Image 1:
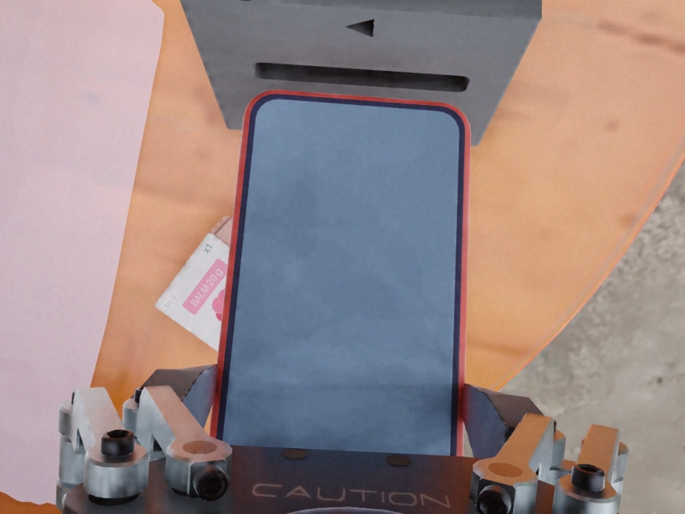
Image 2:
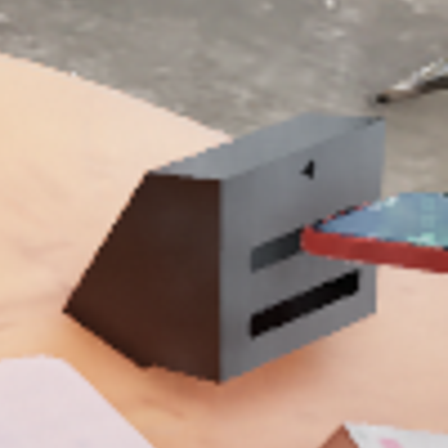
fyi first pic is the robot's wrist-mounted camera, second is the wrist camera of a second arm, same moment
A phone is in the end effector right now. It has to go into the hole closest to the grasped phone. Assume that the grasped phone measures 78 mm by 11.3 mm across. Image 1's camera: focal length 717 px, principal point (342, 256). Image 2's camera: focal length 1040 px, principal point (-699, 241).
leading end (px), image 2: (346, 220)
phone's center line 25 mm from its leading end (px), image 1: (354, 167)
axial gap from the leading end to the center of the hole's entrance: 14.5 mm
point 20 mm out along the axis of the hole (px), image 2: (360, 245)
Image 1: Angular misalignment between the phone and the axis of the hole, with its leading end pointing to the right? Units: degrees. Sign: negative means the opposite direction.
-0.2
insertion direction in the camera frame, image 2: [-0.31, -0.18, 0.93]
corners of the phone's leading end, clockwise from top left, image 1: (262, 86), (456, 100), (451, 113), (264, 99)
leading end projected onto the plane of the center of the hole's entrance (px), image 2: (308, 215)
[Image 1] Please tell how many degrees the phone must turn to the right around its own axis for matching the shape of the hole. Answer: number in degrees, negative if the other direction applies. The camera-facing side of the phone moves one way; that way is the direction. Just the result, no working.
-1.5
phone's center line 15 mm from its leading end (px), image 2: (388, 225)
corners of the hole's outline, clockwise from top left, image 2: (250, 248), (363, 202), (362, 227), (249, 274)
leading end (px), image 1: (358, 100)
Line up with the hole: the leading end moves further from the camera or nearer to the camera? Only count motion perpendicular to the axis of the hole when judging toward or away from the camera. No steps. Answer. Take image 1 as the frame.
further
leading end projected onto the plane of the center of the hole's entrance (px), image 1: (361, 62)
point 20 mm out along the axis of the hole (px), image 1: (357, 127)
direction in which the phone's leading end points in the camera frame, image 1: [0.07, -0.97, 0.24]
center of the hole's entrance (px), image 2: (307, 237)
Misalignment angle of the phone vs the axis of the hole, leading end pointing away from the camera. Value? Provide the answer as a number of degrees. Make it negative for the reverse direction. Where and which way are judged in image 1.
0.5
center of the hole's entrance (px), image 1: (360, 77)
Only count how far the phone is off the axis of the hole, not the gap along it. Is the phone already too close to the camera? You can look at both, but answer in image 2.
Yes
